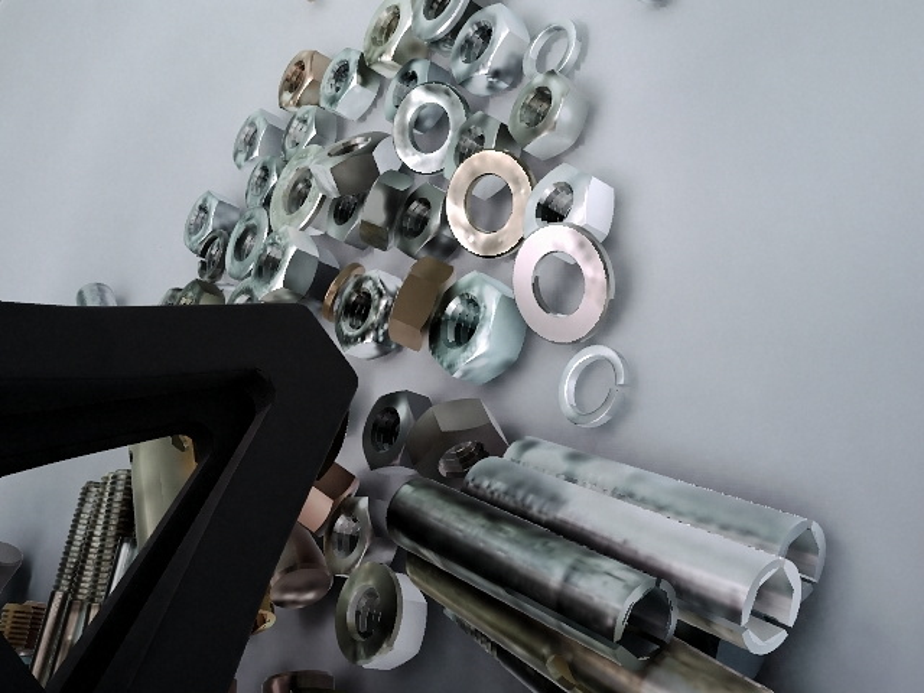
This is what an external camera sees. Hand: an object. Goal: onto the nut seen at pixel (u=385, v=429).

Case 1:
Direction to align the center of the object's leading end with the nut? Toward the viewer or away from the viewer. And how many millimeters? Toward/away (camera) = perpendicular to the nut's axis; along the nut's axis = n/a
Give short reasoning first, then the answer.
Leading end at (324, 425), nut at (385, 429)
Gap along the axis ≈ 15.9 mm
Pushed straight on, it lands at (408, 449)
Its miss has a component of 27.3 px toward the viewer
Scale that way ≈ 3.73 px/mm
Offset = 27.3 / 3.73 = 7.3 mm
=> 7.3 mm away

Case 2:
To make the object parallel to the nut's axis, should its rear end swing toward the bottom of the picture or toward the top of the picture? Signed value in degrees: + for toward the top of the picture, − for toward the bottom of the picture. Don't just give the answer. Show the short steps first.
Leading end at (324, 425)
10 mm back along its center line: (261, 412)
If it were straight, that would be at (265, 409)
The difference has a component of 4.9 px toward the bottom of the picture
At about 7.19 px/mm, that's 4.9 / 7.19 = 0.7 mm
Its rear end leans asin(0.7 / 10) = 4° that way, so its leading end points toward the top of the picture
=> +4

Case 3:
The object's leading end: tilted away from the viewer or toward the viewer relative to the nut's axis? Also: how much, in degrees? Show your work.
If it were straight, the object would be seen about 58° from end-on
It's seen about 64° from end-on
Its rear end leans 64 - 58 = 6° away from the viewer, so its leading end points toward the viewer
=> 6 degrees toward
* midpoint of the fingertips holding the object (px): (301, 365)
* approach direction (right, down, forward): [0.73, 0.28, 0.62]
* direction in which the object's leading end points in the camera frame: [0.81, 0.22, 0.54]
